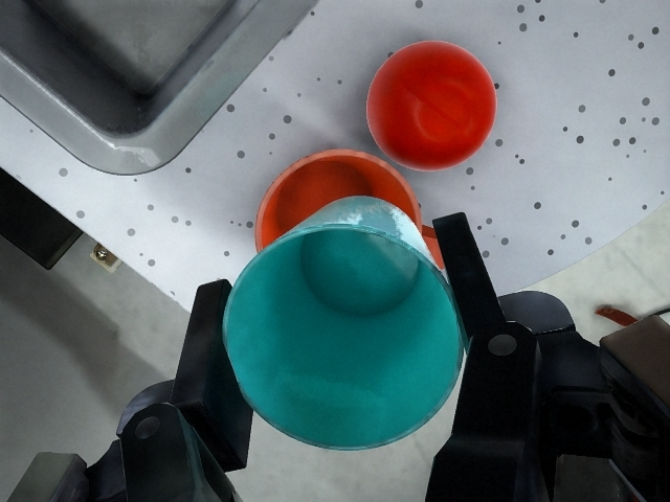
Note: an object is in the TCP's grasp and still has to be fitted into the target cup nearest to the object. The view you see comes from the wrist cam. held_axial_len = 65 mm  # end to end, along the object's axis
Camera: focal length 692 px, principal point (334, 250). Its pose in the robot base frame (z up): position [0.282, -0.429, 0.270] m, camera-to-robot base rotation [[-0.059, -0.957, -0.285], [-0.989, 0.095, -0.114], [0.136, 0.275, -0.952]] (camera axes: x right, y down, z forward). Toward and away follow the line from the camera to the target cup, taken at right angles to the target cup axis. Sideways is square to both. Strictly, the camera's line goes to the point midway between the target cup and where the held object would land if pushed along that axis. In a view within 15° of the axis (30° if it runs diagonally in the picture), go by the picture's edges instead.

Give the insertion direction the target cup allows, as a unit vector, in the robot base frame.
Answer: [0.00, 0.00, -1.00]
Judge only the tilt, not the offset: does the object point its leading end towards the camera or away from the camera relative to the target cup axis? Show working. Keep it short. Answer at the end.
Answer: Leading end at (360, 257)
50 mm back along its center line: (348, 315)
If it were straight, that would be at (399, 321)
The difference has a component of 28.2 px towards the camera
At about 4.12 px/mm, that's 28.2 / 4.12 = 6.8 mm
Its tail end leans asin(6.8 / 50) = 8° that way, so its leading end points away from the camera
=> Away
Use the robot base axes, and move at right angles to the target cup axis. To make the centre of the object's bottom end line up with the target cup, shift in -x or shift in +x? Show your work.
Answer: Move right ≈ -1.9 mm, along [0.44, -0.90, 0.00]
Move away from the camera ≈ 2.0 mm, along [-0.90, -0.44, 0.00]
x: -1.9 × 0.44 + 2.0 × -0.9 = -2.6 mm
=> -x
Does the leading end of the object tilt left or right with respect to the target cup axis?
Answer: Right
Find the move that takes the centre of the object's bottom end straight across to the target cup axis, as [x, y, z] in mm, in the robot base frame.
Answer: [-2.6, 0.9, 0.0]
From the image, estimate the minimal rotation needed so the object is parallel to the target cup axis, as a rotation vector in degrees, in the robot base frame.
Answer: [13, -2, 0]
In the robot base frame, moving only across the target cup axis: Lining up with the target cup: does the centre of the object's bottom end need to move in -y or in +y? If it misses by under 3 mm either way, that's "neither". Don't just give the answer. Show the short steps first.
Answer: Move right ≈ -1.9 mm, along [0.44, -0.90, 0.00]
Move away from the camera ≈ 2.0 mm, along [-0.90, -0.44, 0.00]
y: -1.9 × -0.9 + 2.0 × -0.44 = 0.8 mm
=> neither
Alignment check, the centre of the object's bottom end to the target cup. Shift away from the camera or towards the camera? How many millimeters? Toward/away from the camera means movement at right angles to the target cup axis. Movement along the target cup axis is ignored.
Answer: Away, 2.0 mm
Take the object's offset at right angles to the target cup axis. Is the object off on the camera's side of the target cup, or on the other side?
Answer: the camera's side
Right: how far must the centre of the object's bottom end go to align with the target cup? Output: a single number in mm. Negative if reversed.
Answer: -1.9
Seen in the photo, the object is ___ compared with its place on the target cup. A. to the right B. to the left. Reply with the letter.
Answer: A
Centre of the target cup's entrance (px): (340, 234)
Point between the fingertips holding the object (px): (342, 277)
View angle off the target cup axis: 17 deg
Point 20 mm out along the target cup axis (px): (349, 250)
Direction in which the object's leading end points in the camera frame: [0.09, -0.25, 0.96]
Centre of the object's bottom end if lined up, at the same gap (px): (358, 266)
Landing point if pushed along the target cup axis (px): (342, 226)
